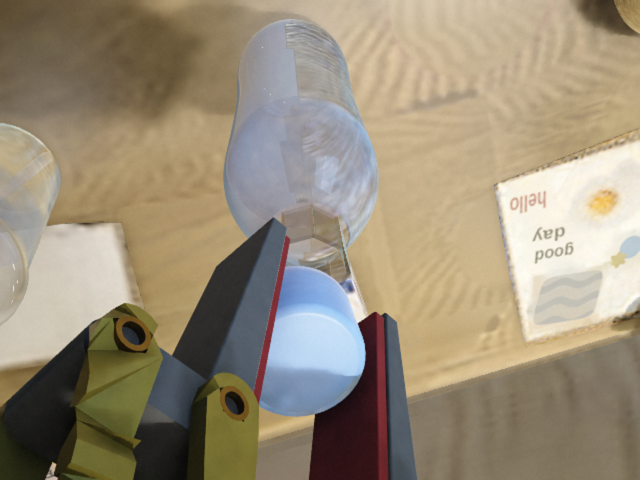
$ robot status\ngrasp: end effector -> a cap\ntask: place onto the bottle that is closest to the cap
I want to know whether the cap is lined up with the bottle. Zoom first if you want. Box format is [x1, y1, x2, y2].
[130, 130, 390, 390]
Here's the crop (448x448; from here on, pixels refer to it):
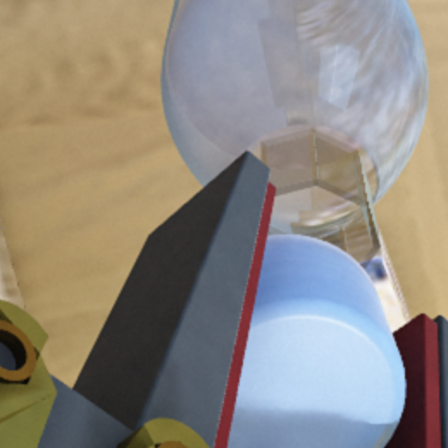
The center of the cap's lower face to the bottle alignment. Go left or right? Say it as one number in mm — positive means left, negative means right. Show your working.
Leading end at [279, 326], bottle at [308, 241]
Gap along the axis ≈ 30.1 mm
Pushed straight on, it lands at [275, 219]
Its miss has a component of 31.1 px left
Scale that way ≈ 5.57 px/mm
Offset = 31.1 / 5.57 = 5.6 mm
Answer: -5.6
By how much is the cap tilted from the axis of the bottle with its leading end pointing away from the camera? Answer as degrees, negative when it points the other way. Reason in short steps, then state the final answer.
If it were straight, the cap would be seen about 39° from end-on
It's seen about 29° from end-on
Its back end leans 39 - 29 = 10° towards the camera, so its leading end points away from the camera
Answer: +10
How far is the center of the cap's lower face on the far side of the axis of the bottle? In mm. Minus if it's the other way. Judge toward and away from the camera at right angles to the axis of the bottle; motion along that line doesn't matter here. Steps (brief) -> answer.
Leading end at [279, 326], bottle at [308, 241]
Gap along the axis ≈ 30.1 mm
Pushed straight on, it lands at [275, 219]
Its miss has a component of 24.5 px towards the camera
Scale that way ≈ 4.62 px/mm
Offset = 24.5 / 4.62 = 5.3 mm
Answer: -5.3
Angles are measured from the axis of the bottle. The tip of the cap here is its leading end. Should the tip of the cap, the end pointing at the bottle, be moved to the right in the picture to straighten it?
Yes
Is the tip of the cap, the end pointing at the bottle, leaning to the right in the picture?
No
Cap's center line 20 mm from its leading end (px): [294, 395]
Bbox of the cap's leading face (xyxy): [175, 231, 380, 415]
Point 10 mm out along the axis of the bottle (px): [310, 274]
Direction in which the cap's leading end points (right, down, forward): [-0.14, -0.36, 0.92]
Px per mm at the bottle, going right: 5.5
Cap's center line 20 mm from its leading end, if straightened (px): [283, 417]
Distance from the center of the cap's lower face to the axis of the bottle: 7.7 mm
